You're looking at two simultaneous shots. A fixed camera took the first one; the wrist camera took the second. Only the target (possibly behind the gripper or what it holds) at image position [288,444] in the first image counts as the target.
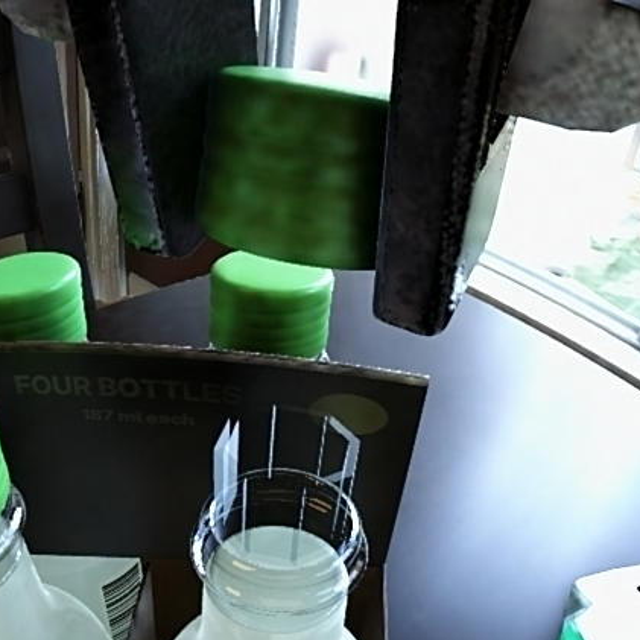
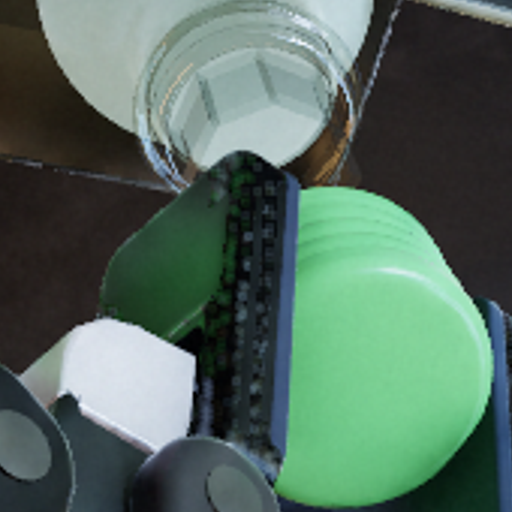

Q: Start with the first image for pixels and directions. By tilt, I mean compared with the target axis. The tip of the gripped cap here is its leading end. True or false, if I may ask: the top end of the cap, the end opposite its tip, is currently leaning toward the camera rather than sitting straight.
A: False

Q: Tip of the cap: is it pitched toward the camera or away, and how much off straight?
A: Toward, 2°

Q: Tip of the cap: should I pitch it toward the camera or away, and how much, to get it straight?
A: Away, 2°

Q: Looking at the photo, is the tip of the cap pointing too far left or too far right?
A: It's pointing too far left.

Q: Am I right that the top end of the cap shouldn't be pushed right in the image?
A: Yes

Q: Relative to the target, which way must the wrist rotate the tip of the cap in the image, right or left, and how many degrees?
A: Right, 4 degrees
